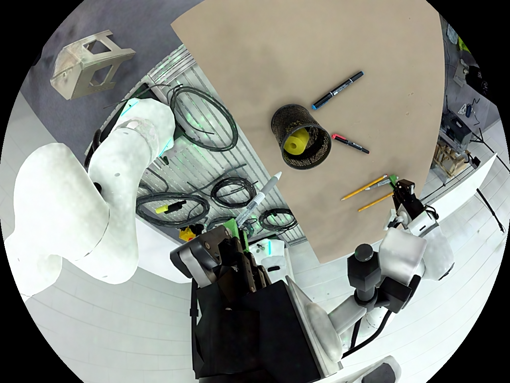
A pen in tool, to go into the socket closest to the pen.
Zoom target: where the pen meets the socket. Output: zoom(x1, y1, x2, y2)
zoom(240, 110, 340, 210)
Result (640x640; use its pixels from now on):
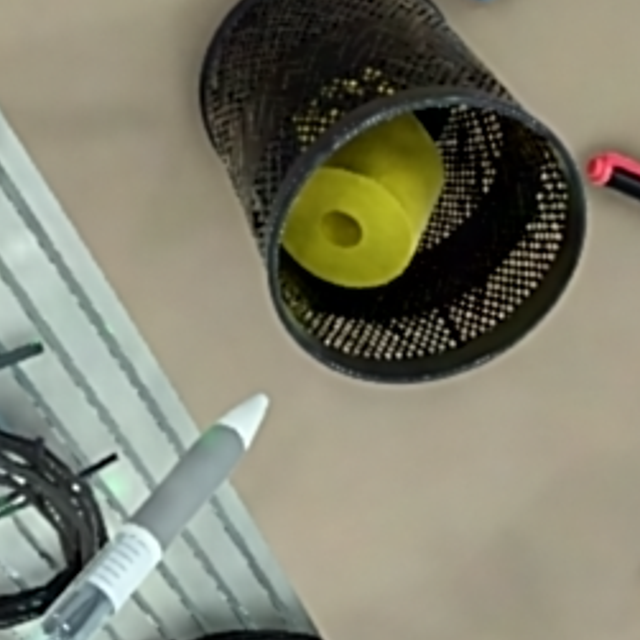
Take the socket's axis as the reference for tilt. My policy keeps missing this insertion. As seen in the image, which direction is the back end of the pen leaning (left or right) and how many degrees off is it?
Left, 9 degrees
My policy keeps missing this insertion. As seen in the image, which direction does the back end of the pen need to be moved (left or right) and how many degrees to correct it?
Right, 9 degrees
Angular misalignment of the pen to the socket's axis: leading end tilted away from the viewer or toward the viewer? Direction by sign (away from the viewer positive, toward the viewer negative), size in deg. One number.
0
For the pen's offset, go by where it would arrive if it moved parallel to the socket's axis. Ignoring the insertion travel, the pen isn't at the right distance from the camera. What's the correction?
Bring it closer to the camera.
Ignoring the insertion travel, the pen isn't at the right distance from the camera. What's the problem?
It's too far from the camera.
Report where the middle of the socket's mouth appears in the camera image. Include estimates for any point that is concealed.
[341, 229]
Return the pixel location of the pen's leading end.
[262, 398]
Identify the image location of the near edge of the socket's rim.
[349, 214]
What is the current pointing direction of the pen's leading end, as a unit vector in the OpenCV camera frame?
[0.59, -0.66, 0.47]
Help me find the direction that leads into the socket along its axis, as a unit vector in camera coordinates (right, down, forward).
[0.46, -0.75, 0.49]
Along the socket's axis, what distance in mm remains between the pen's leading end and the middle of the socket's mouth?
61.2 mm
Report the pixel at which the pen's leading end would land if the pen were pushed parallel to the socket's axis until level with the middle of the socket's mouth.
[345, 243]
